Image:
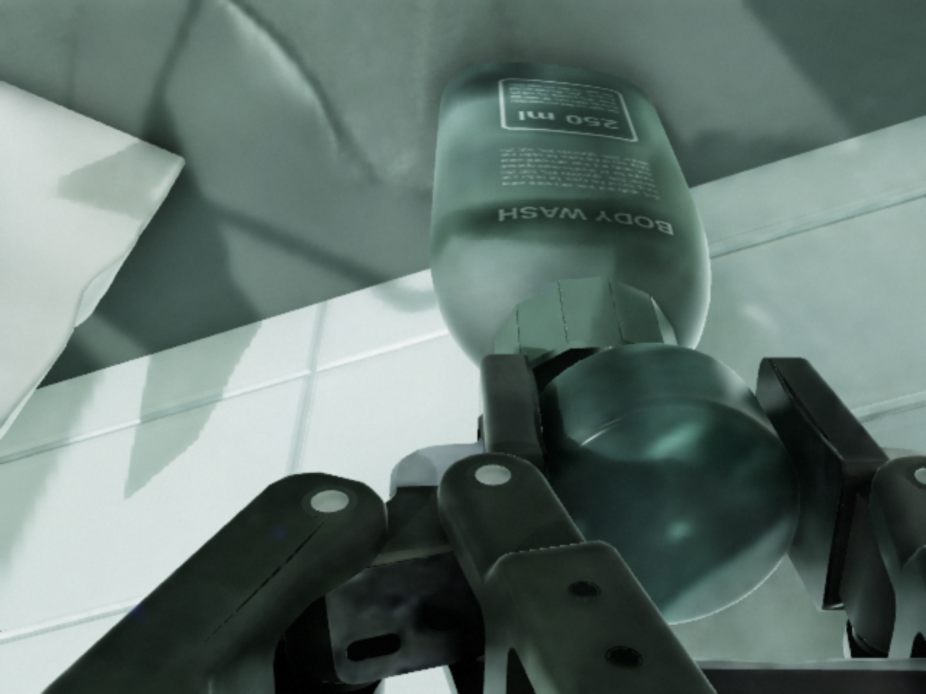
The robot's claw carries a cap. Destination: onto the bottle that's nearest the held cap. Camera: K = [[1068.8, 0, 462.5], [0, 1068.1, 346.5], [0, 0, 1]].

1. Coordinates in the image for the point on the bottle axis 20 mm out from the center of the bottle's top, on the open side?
[609, 500]
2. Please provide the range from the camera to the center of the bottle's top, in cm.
18.0 cm
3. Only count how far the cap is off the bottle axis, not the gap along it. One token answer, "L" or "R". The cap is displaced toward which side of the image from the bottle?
R
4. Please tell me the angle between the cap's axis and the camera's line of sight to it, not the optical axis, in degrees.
30°
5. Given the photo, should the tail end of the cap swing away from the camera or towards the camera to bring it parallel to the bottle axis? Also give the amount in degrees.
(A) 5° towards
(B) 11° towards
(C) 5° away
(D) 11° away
D
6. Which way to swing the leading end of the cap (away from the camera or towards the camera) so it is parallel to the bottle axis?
Towards
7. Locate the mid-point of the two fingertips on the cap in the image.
[636, 408]
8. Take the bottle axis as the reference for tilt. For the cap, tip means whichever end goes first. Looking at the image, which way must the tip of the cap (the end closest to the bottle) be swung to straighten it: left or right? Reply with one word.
right
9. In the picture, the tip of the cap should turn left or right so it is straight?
right
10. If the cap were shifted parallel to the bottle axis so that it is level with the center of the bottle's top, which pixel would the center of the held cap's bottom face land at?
[630, 400]
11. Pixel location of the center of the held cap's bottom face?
[640, 443]
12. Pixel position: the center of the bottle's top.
[594, 420]
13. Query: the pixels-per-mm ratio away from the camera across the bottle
4.7
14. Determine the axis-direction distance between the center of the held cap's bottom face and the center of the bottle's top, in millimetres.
11.3 mm
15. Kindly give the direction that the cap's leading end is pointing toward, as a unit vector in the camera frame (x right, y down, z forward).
[-0.02, -0.38, 0.92]
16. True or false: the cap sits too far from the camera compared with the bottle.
False
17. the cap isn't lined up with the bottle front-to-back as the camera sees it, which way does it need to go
back, away from the camera
